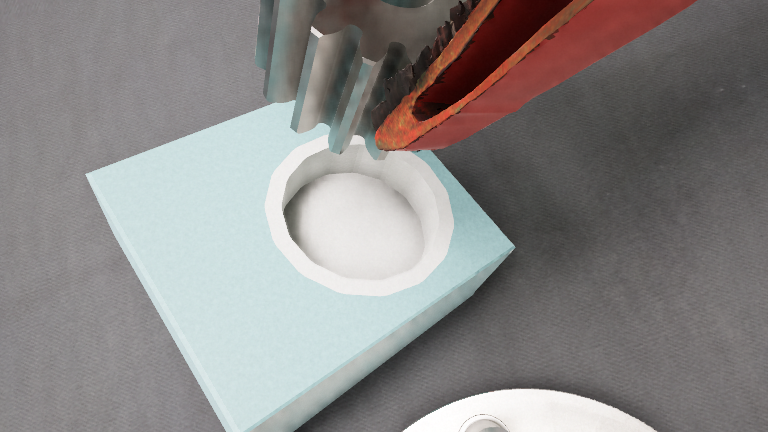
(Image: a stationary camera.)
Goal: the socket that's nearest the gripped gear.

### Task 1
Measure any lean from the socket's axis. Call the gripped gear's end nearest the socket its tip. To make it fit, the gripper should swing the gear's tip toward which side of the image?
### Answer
Right

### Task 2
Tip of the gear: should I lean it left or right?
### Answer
Right.

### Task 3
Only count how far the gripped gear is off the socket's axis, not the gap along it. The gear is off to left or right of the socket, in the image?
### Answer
Left

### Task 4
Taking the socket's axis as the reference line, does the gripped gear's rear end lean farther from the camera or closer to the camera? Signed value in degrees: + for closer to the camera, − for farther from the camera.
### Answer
4

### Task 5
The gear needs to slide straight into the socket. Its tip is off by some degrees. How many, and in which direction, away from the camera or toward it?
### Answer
4 degrees, away from the camera.
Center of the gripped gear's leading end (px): (359, 73)
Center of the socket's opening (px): (362, 207)
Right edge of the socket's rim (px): (438, 228)
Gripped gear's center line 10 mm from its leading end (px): (372, 38)
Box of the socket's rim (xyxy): [282, 144, 439, 280]
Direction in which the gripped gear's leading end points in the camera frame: [-0.28, 0.43, 0.86]

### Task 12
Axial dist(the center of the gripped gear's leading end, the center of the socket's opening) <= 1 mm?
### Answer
No
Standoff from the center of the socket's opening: 47 mm
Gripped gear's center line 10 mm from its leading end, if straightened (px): (368, 35)
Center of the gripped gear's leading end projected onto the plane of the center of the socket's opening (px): (331, 195)
